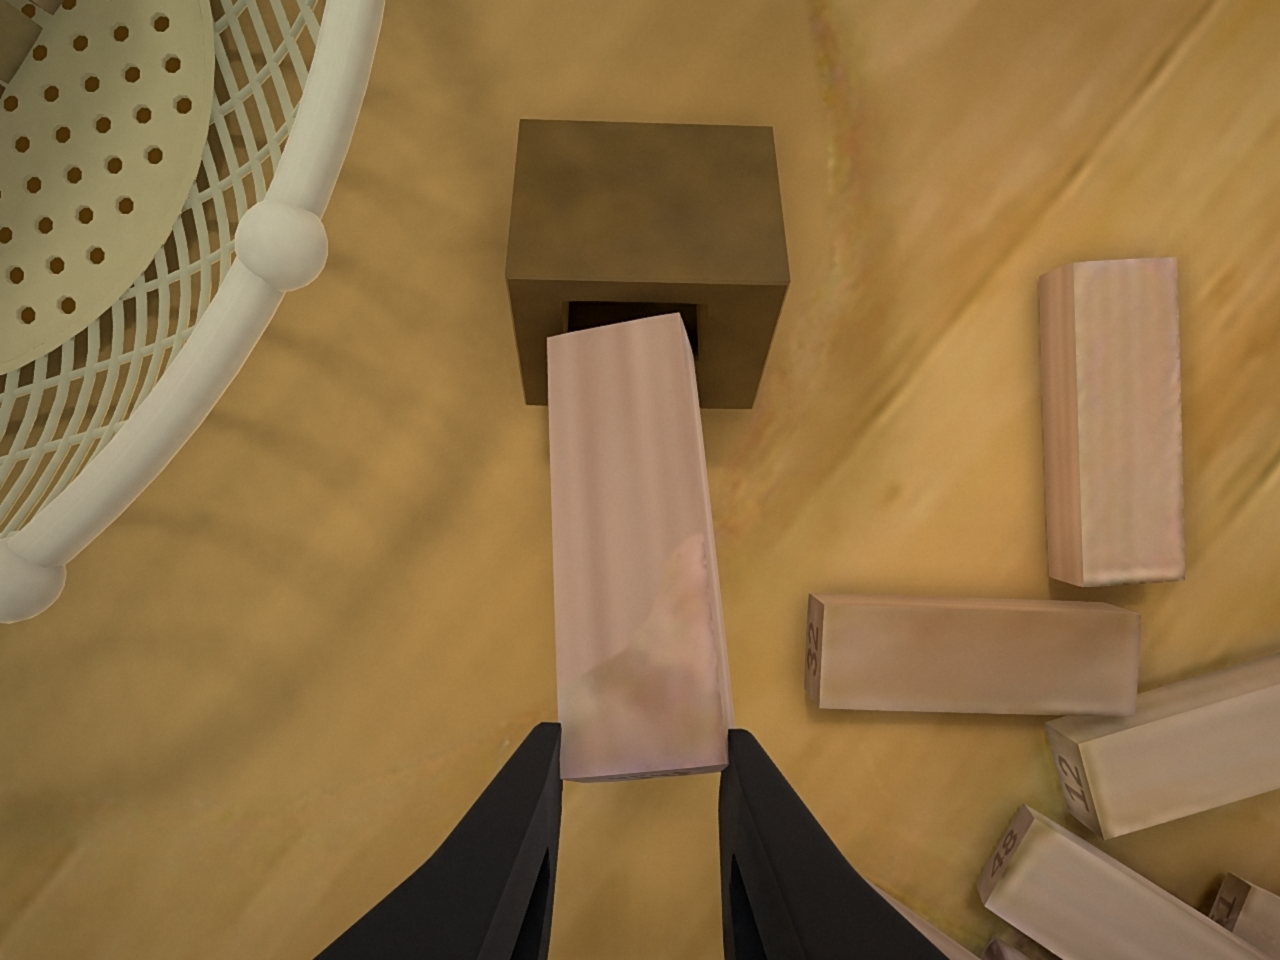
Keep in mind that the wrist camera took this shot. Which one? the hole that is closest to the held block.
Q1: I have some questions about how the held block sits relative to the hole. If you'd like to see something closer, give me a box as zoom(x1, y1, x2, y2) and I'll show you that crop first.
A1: zoom(200, 180, 980, 960)
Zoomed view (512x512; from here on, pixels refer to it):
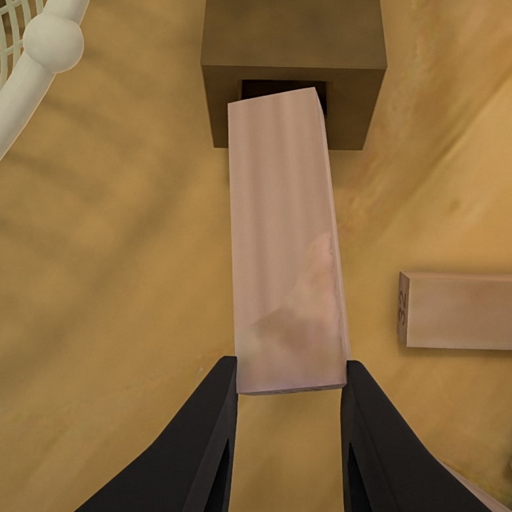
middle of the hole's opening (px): [285, 100]
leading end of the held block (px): [277, 108]
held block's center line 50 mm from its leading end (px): [291, 310]
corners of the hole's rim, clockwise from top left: [236, 78], [334, 81], [328, 119], [239, 117]
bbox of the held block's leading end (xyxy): [227, 85, 324, 129]
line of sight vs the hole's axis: 52°
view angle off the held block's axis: 57°
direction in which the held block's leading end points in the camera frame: [-0.07, -0.92, 0.40]
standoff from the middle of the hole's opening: 2.7 mm
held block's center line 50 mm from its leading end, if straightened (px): [275, 306]
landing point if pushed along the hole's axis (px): [277, 100]
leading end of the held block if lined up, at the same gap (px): [285, 108]
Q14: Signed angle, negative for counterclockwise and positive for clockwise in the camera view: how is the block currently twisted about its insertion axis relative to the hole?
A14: -15°
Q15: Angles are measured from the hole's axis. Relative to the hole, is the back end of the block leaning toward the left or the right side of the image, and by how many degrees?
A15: Toward the right side, 4 degrees
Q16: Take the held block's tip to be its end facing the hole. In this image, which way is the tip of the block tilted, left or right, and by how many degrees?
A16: Left, 4 degrees
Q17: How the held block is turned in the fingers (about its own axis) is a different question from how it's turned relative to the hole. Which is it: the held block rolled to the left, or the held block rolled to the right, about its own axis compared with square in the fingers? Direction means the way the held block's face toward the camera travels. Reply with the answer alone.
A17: left
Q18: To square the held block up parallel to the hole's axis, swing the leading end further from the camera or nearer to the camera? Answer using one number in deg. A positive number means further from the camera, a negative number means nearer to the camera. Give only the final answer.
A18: 5
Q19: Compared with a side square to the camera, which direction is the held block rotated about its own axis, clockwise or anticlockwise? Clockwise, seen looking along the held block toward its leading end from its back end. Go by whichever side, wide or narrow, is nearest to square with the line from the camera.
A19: anticlockwise
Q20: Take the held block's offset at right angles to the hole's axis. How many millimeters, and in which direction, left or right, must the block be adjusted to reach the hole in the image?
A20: 1.9 mm, right
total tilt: 6°
